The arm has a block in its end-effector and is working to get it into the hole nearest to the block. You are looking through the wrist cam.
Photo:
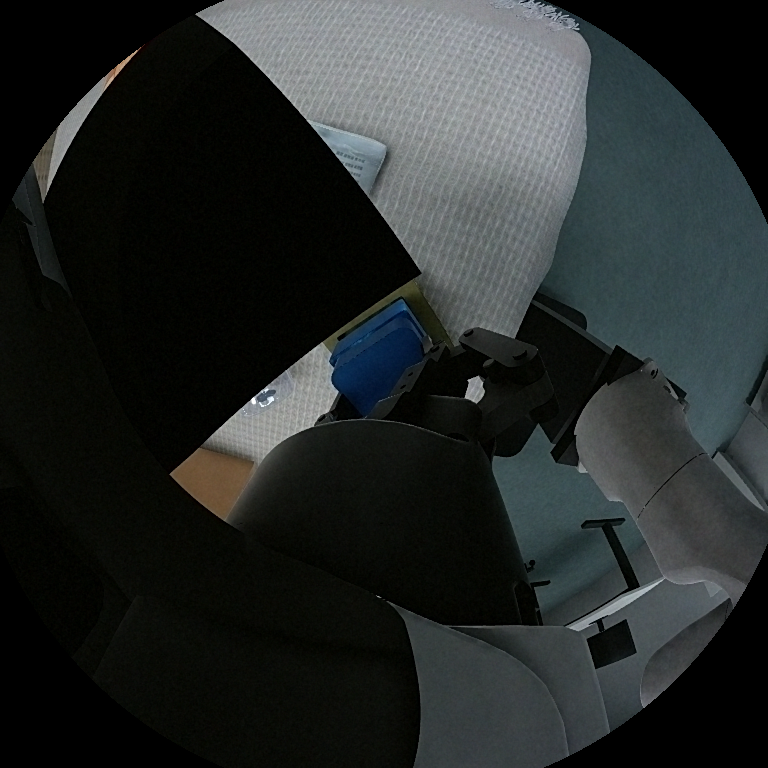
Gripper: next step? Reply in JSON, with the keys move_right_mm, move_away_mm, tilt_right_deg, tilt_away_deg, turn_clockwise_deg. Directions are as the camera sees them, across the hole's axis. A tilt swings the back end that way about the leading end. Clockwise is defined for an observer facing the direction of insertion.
{"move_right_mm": -0.9, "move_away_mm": 0.4, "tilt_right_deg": -2, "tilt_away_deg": 1, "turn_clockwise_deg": 1}
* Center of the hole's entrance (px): (390, 348)
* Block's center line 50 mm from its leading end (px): (392, 381)
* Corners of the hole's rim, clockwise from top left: (336, 337), (401, 295), (442, 358), (379, 393)
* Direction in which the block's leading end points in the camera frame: [0.00, -0.47, 0.88]
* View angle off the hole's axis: 22°
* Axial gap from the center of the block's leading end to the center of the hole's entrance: 11.0 mm
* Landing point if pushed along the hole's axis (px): (391, 347)
